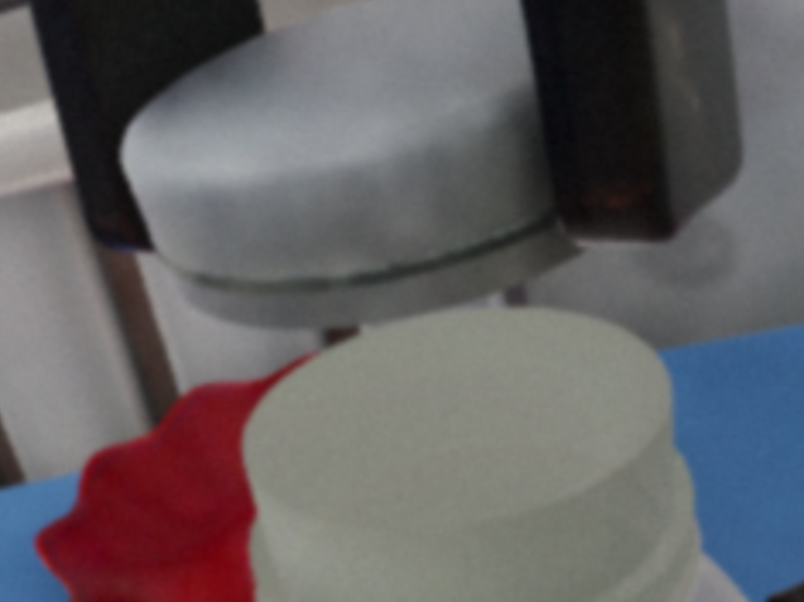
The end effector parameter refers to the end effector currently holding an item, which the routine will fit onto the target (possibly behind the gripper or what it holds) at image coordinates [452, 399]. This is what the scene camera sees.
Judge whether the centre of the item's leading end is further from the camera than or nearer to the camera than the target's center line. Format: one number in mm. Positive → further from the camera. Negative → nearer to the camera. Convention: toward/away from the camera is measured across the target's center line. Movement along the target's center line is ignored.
6
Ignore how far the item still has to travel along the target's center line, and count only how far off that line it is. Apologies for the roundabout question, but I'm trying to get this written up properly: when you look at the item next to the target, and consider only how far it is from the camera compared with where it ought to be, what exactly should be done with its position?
Move it closer to the camera
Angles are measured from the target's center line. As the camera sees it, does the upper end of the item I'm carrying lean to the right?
No
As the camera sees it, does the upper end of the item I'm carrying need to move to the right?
Yes
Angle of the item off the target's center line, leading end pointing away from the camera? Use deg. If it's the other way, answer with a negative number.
5.9
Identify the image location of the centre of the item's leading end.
(406, 193)
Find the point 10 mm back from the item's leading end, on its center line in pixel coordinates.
(371, 77)
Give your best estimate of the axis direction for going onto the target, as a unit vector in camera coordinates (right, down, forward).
[0.24, 0.80, 0.55]
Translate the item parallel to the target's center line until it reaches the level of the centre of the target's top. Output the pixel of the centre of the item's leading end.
(440, 368)
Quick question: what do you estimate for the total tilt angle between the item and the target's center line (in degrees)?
7.1°
